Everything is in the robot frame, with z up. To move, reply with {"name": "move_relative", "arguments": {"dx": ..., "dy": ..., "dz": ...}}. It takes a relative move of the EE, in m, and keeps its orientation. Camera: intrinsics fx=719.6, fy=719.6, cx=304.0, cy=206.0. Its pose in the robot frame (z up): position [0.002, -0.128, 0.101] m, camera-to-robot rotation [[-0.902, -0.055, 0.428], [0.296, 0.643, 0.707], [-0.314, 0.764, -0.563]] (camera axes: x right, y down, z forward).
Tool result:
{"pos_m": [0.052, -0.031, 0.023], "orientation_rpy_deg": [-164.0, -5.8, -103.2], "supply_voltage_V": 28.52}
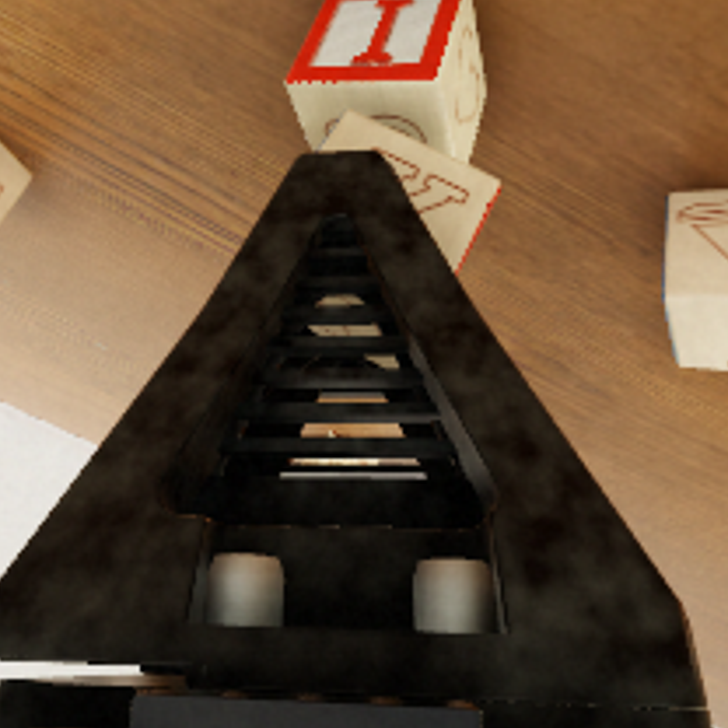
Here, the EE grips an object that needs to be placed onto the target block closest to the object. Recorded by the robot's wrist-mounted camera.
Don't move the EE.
{"name": "move_relative", "arguments": {"dx": 0.000, "dy": 0.000, "dz": 0.000}}
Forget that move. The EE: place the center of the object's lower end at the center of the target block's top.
{"name": "move_relative", "arguments": {"dx": 0.008, "dy": -0.005, "dz": -0.007}}
